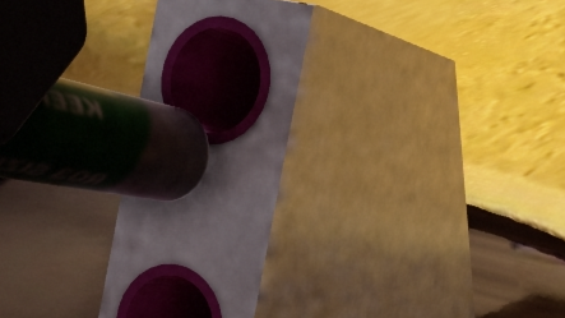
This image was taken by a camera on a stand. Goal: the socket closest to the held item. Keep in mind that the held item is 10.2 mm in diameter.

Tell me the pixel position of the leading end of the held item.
[172, 155]
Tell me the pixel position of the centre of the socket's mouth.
[214, 80]
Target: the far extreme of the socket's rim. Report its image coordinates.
[171, 71]
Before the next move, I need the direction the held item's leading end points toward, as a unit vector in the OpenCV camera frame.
[0.33, 0.04, 0.94]
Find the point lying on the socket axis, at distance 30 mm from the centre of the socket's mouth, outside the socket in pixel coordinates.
[17, 26]
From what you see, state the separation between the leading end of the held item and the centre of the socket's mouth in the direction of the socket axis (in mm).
5.3 mm
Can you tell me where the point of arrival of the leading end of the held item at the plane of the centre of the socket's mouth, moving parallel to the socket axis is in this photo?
[201, 160]
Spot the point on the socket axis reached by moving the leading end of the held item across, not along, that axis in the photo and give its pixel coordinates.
[185, 72]
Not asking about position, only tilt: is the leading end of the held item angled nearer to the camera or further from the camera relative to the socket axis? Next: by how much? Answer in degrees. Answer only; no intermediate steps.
0 degrees
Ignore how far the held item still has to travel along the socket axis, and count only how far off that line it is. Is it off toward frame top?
No
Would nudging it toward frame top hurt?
No
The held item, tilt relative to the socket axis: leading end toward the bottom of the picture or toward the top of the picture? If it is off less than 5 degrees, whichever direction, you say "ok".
ok
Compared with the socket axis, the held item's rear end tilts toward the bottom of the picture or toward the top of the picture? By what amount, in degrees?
up, 1 degree
